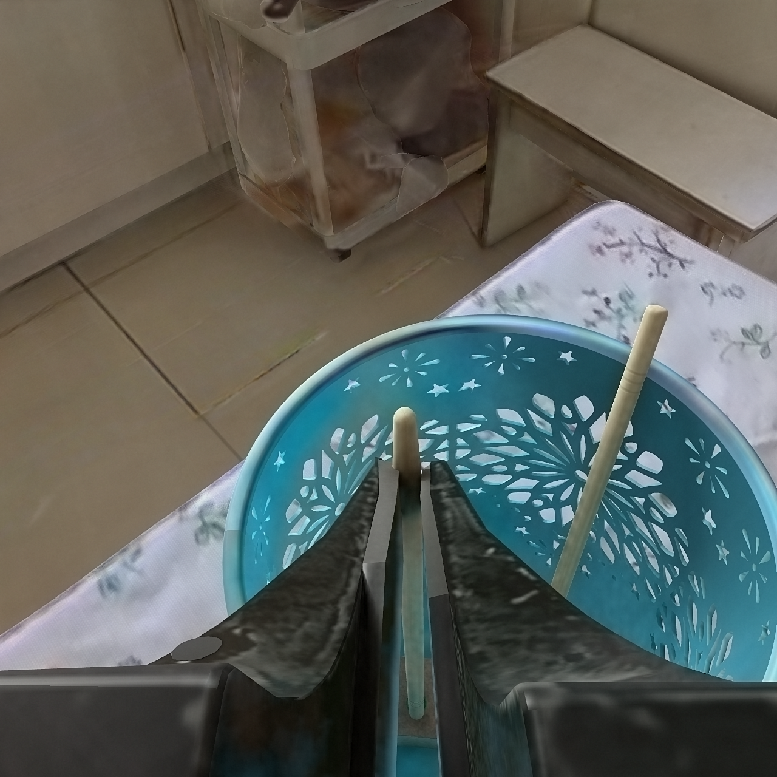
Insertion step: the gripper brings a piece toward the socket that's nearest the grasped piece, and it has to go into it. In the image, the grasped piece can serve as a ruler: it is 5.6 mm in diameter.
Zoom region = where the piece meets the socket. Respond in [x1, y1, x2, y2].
[380, 660, 480, 760]
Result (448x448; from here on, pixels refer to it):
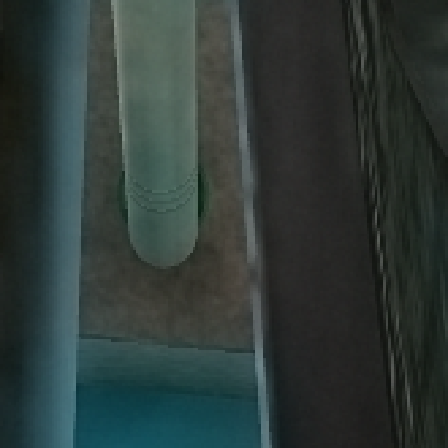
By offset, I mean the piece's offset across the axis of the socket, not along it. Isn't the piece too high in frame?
No
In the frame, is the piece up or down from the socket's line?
It's down from the line in the frame.
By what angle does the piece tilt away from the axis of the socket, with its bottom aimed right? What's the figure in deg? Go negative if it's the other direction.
-1
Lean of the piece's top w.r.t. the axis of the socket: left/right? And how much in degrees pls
Right, 1°
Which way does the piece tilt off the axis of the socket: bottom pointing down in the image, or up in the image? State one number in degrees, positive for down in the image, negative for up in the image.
0
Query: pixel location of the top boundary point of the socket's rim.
(162, 151)
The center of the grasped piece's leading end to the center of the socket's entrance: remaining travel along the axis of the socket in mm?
Unclear when looking along the axis: roughly 0 to 8 mm. A side view would help.
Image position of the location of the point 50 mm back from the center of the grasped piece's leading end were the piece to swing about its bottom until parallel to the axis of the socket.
(144, 51)
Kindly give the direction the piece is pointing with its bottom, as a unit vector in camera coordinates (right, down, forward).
[0.04, 0.60, 0.80]
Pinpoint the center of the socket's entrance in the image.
(163, 194)
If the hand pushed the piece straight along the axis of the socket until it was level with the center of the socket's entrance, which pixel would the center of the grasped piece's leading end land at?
(163, 238)
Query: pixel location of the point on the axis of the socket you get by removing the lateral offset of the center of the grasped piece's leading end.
(163, 190)
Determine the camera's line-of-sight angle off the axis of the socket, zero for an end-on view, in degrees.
14°
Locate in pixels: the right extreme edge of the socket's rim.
(205, 194)
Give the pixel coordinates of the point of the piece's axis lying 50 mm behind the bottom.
(156, 51)
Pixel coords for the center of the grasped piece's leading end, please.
(163, 234)
